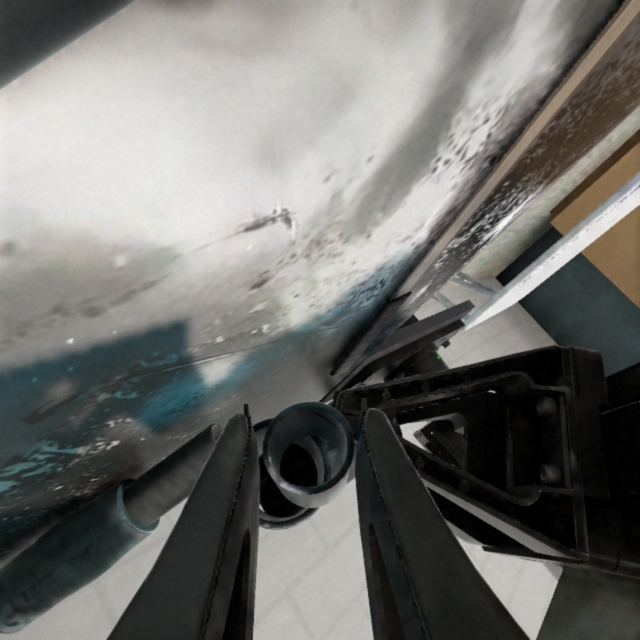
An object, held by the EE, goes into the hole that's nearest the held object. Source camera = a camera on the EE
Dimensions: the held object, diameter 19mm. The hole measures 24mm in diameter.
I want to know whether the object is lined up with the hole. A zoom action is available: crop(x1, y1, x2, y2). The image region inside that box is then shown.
crop(160, 300, 470, 610)
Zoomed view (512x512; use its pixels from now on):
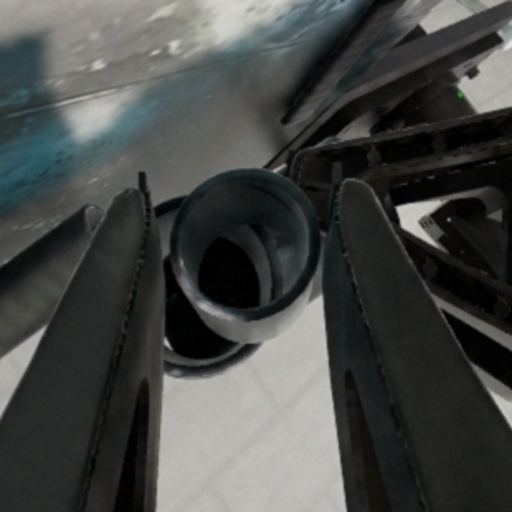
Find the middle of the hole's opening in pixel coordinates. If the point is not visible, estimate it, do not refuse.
(196, 281)
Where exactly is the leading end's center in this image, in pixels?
(250, 277)
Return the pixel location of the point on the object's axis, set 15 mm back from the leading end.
(247, 255)
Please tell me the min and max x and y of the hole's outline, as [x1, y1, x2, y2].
[119, 204, 271, 366]
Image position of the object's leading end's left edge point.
(189, 277)
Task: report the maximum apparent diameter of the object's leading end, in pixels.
128 px
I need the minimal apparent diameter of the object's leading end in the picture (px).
122 px
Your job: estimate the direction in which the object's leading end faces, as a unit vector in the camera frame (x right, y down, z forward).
[0.01, 0.51, 0.86]
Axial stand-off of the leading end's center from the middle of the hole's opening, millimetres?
Can't tell exactly when looking along the axis: roughly 0 to 6 mm. A look from the side would settle it.
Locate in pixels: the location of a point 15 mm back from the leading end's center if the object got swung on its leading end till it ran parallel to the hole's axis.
(256, 266)
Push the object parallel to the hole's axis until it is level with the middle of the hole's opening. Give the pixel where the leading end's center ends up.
(249, 279)
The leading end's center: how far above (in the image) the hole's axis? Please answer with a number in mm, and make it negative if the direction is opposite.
0.4
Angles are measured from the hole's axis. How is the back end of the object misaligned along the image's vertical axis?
Tilted up
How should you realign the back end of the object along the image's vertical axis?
Tilt it down
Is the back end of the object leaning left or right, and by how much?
Left, 5°
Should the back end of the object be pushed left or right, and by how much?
Right, 5°
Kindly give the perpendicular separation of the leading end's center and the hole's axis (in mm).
8.5 mm
